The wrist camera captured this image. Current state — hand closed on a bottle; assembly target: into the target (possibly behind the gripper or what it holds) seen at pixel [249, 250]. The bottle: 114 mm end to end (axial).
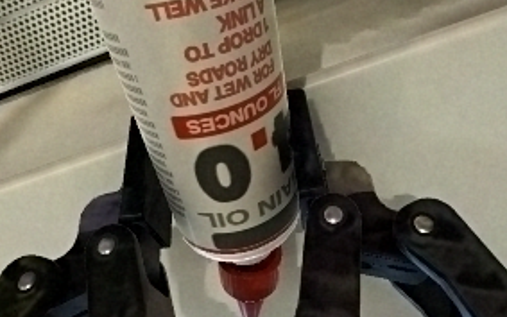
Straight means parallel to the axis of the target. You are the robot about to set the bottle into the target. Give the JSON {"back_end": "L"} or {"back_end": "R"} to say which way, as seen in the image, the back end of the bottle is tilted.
{"back_end": "L"}
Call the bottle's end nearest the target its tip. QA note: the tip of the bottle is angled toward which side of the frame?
Right
